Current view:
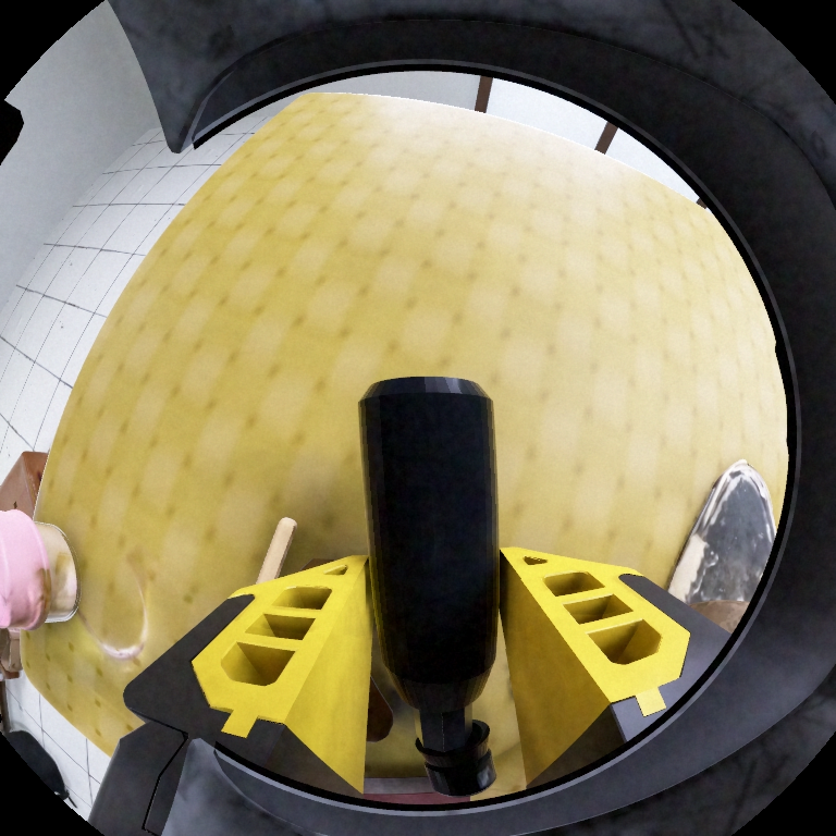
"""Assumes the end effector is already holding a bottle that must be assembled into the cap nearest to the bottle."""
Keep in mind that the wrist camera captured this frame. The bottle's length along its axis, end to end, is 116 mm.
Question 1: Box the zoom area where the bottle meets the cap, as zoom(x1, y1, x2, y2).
zoom(340, 550, 580, 790)
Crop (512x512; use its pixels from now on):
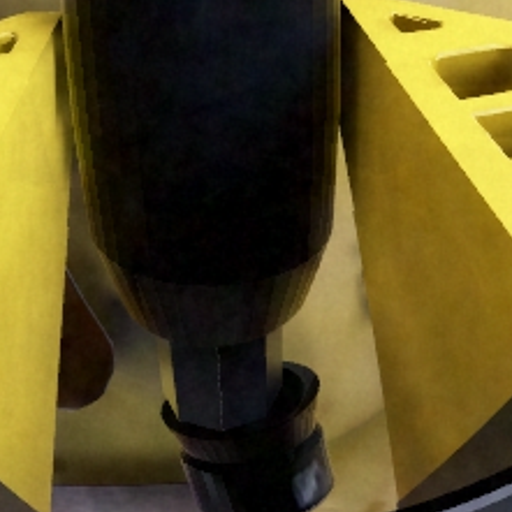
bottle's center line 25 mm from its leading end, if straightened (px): (191, 268)
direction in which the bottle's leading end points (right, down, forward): [0.06, 1.00, -0.03]
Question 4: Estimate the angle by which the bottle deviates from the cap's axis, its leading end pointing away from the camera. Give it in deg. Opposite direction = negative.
14
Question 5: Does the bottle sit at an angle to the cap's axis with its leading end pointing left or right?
left
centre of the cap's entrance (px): (240, 399)
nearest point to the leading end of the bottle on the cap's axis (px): (236, 382)
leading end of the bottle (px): (222, 390)
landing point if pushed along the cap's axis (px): (226, 406)
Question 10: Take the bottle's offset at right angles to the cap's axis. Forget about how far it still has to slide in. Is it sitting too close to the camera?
Yes
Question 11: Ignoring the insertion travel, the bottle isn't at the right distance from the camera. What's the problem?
It's too close to the camera.
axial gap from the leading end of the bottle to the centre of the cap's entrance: 4 mm
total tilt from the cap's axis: 16°
